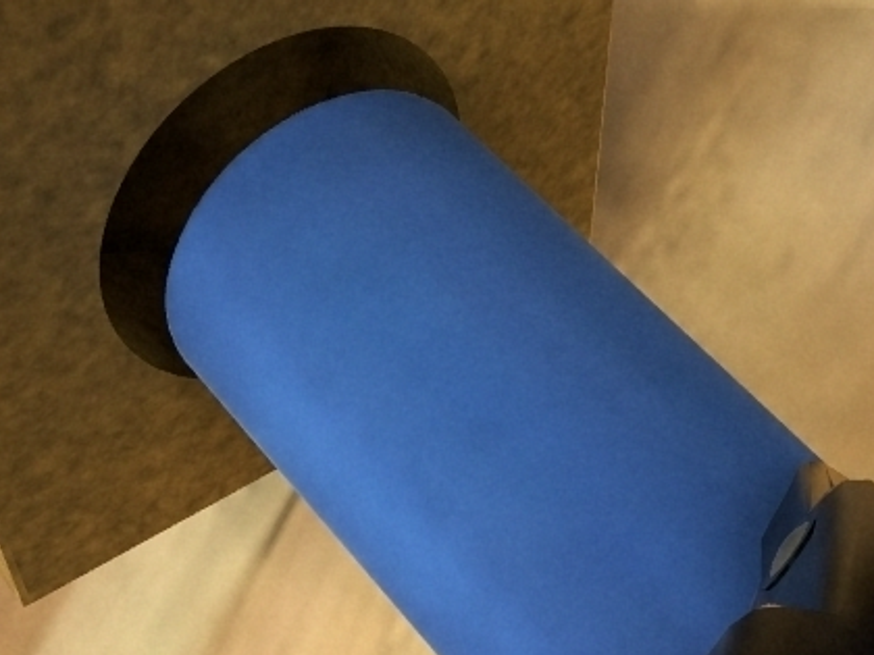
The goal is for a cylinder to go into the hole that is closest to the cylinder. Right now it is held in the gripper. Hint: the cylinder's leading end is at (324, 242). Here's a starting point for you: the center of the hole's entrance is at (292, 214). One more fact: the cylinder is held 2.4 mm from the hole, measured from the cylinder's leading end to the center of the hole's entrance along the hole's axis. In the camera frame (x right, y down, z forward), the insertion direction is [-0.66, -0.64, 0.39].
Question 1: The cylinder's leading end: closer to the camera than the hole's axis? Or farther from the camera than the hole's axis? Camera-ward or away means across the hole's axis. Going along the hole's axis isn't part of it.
farther

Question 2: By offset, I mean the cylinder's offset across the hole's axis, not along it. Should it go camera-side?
Yes.

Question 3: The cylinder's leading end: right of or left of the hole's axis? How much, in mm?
0 mm

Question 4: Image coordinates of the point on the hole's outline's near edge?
(181, 101)

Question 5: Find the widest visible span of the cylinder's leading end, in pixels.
362

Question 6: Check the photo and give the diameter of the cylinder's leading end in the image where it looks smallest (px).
231

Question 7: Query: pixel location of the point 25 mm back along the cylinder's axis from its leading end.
(465, 389)

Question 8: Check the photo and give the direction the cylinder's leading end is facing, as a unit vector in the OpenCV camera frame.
[-0.65, -0.65, 0.39]

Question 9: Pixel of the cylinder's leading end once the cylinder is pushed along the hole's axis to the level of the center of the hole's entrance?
(311, 229)

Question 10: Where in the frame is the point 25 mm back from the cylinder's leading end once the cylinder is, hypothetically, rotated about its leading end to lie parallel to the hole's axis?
(467, 386)

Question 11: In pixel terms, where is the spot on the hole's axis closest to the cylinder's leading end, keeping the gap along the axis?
(306, 227)

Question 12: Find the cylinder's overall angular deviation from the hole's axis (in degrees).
1
